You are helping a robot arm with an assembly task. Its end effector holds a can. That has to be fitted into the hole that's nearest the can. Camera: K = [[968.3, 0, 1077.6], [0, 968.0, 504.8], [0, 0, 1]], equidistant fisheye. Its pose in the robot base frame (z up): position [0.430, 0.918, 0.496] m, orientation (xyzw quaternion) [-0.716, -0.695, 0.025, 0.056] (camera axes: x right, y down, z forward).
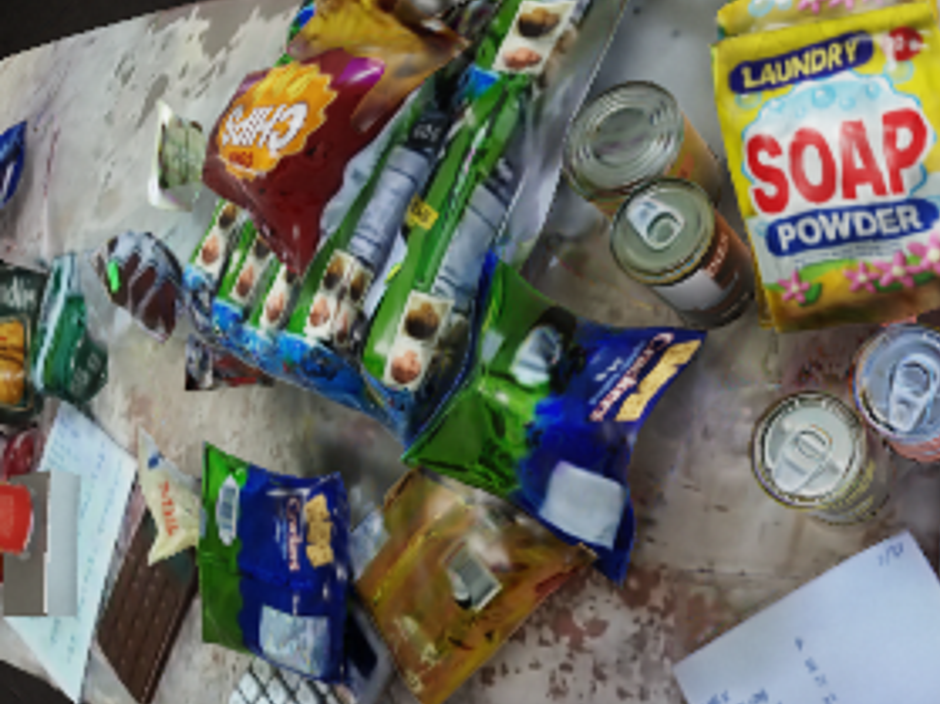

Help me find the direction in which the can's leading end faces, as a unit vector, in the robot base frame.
[-0.01, 0.03, -1.00]
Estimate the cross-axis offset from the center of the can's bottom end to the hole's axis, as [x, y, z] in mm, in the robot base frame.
[2.6, 1.7, 0.0]
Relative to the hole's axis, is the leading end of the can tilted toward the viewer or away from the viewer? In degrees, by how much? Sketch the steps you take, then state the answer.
If it were straight, the can would be seen about 60° from end-on
It's seen about 62° from end-on
Its rear end leans 62 - 60 = 2° away from the viewer, so its leading end points toward the viewer
Answer: Toward, 2 degrees
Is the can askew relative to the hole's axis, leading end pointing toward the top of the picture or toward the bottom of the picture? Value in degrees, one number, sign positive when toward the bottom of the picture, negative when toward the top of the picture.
-1
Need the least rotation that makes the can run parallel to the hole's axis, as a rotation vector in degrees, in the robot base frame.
[-2, -1, 0]
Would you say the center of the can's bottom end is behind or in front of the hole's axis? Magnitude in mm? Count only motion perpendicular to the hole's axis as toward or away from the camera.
Unclear from this view: probably between 18.0 mm in front and 9.0 mm behind. A closer look or another angle would help.
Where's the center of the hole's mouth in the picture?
x=25, y=523
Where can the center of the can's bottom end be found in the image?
x=19, y=519
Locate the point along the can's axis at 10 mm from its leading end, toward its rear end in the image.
x=10, y=518
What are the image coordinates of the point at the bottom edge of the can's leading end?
x=17, y=555
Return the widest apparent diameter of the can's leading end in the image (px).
71 px
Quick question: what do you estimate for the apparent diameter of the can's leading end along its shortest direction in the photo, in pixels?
27 px
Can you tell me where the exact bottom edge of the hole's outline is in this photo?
x=22, y=559
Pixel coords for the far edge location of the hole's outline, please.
x=11, y=521
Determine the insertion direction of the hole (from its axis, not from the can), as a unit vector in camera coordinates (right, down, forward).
[-0.04, 0.11, 0.99]
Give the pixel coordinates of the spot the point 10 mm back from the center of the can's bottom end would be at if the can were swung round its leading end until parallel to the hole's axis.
x=10, y=518
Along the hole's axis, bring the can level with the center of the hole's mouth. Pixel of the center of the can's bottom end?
x=25, y=520
